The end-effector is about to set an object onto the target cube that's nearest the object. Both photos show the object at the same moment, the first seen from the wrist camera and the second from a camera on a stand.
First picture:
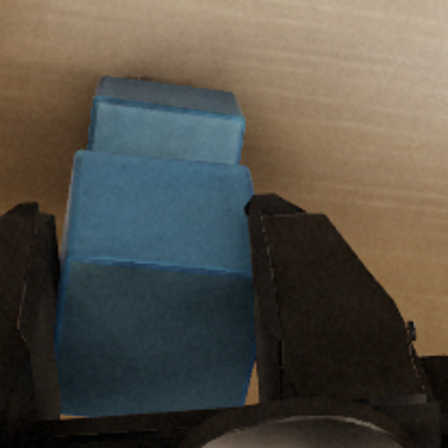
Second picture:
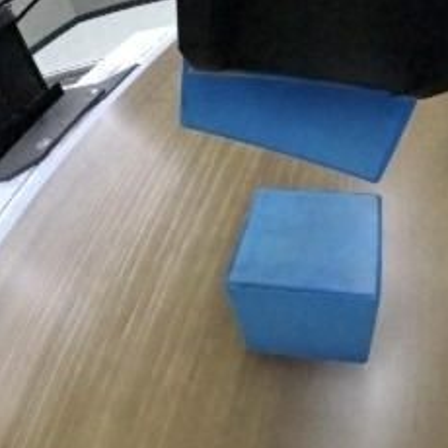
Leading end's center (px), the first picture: (151, 227)
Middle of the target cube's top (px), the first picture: (160, 183)
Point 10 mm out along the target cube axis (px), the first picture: (160, 196)
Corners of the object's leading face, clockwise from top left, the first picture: (74, 144), (252, 164), (224, 304), (55, 287)
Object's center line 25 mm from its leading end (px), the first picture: (153, 330)
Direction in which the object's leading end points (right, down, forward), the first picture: [-0.03, -0.37, 0.93]
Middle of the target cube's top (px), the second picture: (309, 233)
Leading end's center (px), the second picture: (293, 106)
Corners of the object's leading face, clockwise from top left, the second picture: (232, 56), (376, 97), (379, 187), (173, 128)
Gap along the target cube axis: 31 mm
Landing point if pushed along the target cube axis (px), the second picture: (308, 239)
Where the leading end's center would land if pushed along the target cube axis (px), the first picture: (152, 182)

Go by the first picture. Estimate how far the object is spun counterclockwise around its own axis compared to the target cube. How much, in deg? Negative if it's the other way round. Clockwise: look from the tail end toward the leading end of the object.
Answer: -1.0

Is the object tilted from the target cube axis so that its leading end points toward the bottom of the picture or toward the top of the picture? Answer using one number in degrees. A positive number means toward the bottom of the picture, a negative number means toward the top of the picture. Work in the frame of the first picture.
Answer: -19.2

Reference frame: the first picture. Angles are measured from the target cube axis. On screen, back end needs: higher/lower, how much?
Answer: Higher, 19.2°

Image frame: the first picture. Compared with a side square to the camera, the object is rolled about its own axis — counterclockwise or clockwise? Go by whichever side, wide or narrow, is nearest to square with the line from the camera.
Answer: Clockwise

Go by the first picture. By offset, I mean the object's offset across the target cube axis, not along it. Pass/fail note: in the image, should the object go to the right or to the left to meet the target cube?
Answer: To the right

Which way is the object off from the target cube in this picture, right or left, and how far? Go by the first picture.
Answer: Left, 2 mm
